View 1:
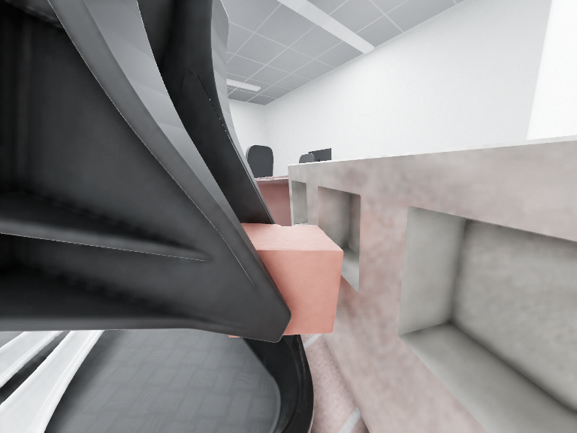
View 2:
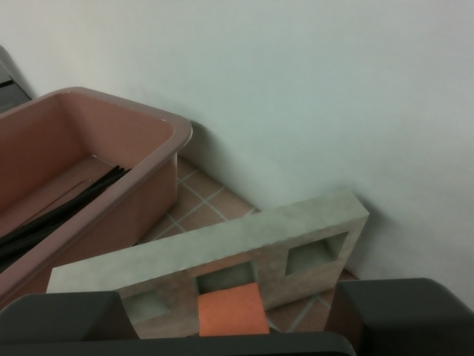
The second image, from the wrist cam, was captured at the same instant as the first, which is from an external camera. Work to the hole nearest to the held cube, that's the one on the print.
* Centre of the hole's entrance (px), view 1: (334, 230)
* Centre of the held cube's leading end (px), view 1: (324, 270)
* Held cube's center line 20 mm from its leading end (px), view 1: (277, 270)
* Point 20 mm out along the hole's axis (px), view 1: (285, 237)
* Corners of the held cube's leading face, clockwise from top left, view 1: (317, 224), (345, 251), (334, 334), (311, 283)
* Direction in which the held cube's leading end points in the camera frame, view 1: [0.99, 0.04, 0.14]
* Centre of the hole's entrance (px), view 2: (227, 281)
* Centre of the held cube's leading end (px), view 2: (231, 301)
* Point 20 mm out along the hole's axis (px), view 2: (236, 320)
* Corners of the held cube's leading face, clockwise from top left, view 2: (197, 294), (257, 281), (260, 308), (207, 320)
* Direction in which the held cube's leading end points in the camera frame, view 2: [-0.16, -0.57, 0.80]
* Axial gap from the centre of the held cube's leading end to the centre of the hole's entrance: 4.6 mm
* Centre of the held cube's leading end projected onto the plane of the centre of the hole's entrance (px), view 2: (229, 294)
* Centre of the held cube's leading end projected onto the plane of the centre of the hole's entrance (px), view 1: (334, 269)
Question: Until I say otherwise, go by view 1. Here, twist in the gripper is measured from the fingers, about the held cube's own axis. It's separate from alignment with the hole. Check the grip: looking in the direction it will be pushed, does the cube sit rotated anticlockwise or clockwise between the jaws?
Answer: It sits rotated anticlockwise between the jaws.
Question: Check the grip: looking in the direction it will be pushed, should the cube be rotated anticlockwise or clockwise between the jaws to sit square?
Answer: It should be rotated clockwise between the jaws.
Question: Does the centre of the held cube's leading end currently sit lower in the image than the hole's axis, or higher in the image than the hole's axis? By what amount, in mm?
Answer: Lower, 15.2 mm
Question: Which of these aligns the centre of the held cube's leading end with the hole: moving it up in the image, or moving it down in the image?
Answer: Up
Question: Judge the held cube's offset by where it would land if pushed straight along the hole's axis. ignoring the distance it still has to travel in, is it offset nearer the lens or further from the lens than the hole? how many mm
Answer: further from the lens, 7.9 mm
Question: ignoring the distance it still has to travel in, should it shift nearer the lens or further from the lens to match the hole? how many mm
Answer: nearer the lens, 7.9 mm
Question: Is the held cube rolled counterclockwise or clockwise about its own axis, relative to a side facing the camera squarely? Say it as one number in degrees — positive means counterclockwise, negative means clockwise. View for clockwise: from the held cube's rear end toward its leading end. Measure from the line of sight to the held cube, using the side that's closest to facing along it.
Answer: -27
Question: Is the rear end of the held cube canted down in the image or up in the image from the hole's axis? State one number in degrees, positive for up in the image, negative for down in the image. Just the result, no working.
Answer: 10
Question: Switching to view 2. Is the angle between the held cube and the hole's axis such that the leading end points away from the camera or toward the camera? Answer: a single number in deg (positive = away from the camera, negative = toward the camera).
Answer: 8
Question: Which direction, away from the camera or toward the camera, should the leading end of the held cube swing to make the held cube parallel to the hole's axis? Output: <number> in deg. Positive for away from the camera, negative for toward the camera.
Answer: -8
